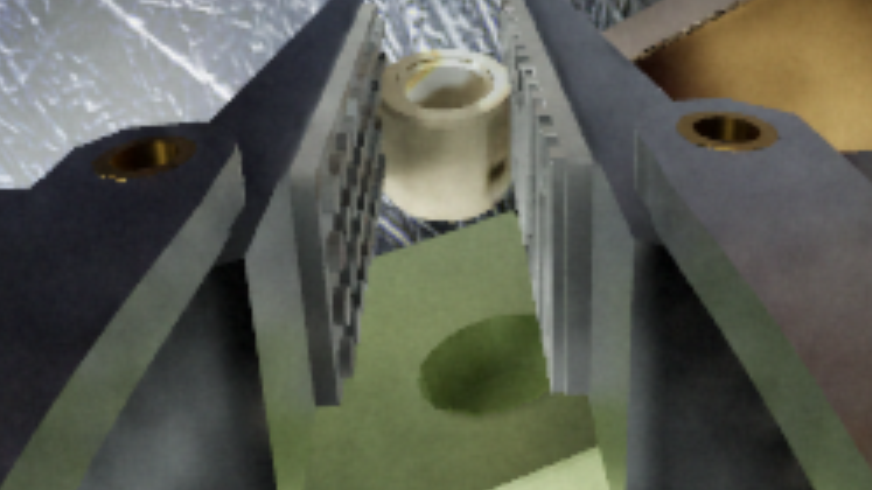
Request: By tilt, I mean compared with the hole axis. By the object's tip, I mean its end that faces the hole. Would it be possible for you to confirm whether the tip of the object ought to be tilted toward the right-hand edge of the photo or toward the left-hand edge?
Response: It ought to be tilted toward the right-hand edge.
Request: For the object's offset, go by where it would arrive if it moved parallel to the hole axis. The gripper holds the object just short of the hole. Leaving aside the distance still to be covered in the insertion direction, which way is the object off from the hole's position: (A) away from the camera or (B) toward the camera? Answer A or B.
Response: A
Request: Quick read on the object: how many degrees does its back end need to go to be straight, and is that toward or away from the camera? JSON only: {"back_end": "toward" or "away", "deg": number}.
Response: {"back_end": "away", "deg": 22.2}
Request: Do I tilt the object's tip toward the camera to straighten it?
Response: Yes.
